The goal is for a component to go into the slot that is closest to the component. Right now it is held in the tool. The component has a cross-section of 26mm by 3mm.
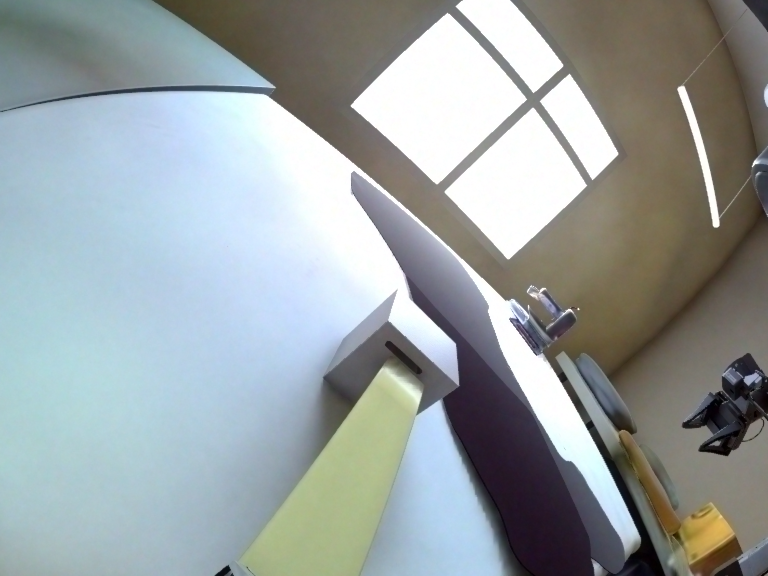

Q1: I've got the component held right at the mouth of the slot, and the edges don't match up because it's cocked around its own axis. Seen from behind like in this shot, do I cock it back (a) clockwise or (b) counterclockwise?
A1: a
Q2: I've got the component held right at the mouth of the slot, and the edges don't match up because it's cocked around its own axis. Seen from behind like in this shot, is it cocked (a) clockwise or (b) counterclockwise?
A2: b
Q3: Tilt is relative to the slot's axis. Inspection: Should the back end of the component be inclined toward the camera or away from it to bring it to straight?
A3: The back end should be inclined 12° away from the camera.
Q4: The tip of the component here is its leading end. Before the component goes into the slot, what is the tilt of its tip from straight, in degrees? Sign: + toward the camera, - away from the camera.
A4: -12°
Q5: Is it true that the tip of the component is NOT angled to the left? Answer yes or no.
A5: yes
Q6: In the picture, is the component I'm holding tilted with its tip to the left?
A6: No
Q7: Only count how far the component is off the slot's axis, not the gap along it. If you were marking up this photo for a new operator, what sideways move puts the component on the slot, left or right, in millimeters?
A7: Left, 2.9 mm
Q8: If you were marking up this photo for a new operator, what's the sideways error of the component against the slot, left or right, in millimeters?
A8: Right, 2.9 mm
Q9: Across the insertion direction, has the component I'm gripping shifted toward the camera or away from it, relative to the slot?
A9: It has shifted away from the camera.
